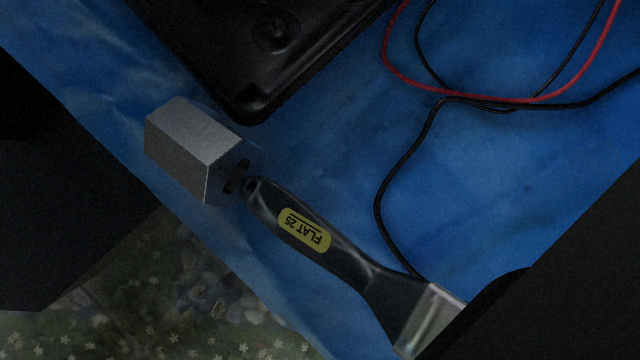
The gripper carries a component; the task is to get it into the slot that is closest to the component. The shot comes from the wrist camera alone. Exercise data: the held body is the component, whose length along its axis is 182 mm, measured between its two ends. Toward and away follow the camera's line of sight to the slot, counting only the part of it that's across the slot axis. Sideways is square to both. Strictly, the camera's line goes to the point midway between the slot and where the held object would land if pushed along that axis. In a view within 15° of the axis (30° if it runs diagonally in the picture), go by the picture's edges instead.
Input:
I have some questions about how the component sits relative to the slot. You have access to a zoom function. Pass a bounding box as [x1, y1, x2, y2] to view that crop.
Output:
[200, 120, 370, 290]
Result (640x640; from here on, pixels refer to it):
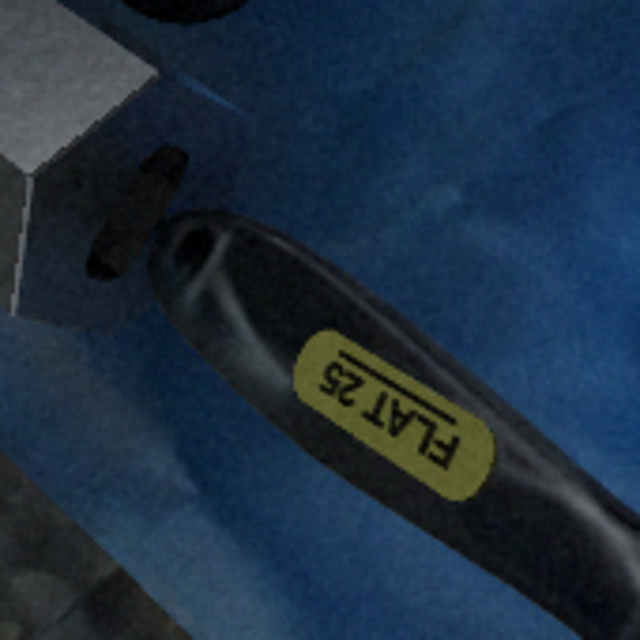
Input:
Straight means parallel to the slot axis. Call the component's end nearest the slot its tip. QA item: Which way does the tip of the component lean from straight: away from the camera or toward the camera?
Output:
The tip leans 15° away from the camera.
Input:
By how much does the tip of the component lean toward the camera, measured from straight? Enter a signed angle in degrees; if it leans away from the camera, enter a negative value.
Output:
-15°
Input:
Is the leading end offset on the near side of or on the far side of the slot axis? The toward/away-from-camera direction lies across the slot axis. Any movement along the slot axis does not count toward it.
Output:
Far side
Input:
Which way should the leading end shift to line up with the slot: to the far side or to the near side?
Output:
Near side
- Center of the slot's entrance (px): [137, 213]
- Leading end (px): [164, 237]
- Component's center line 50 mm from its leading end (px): [378, 400]
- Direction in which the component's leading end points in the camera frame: [-0.64, -0.38, 0.67]
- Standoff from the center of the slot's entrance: 0.1 cm
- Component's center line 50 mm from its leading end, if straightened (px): [422, 435]
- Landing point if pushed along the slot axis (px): [159, 234]
